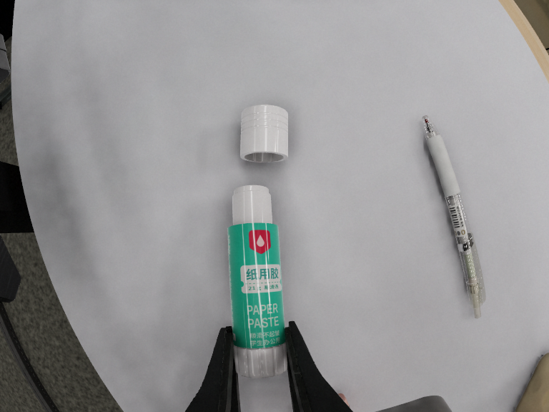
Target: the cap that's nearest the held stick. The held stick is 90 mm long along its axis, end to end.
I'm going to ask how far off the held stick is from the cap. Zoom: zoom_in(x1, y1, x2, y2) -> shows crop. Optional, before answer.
zoom_in(170, 70, 390, 290)
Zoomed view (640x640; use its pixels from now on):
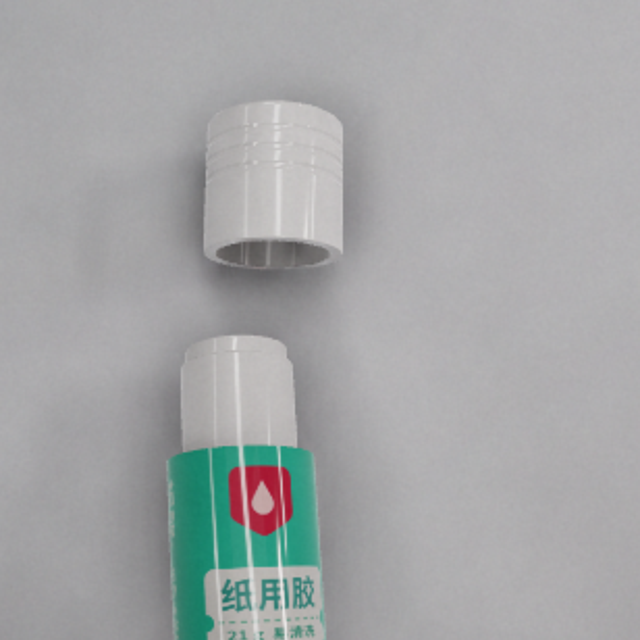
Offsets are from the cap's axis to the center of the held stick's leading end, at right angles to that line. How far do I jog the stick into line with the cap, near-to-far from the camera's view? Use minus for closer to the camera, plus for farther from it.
+3.1 mm
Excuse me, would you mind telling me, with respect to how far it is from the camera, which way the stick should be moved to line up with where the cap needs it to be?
Farther from the camera
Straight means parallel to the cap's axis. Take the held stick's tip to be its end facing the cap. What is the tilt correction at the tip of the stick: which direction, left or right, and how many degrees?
Right, 3°
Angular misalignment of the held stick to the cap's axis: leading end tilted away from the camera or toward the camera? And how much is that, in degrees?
Away, 11°
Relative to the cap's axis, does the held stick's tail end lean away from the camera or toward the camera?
Toward
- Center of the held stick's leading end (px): (235, 351)
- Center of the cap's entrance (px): (273, 254)
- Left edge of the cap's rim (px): (215, 254)
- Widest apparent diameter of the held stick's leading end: 101 px
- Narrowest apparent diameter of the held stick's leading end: 32 px
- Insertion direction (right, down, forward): [0.01, -1.00, 0.06]
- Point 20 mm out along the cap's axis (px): (271, 364)
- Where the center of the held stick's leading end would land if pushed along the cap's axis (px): (237, 250)
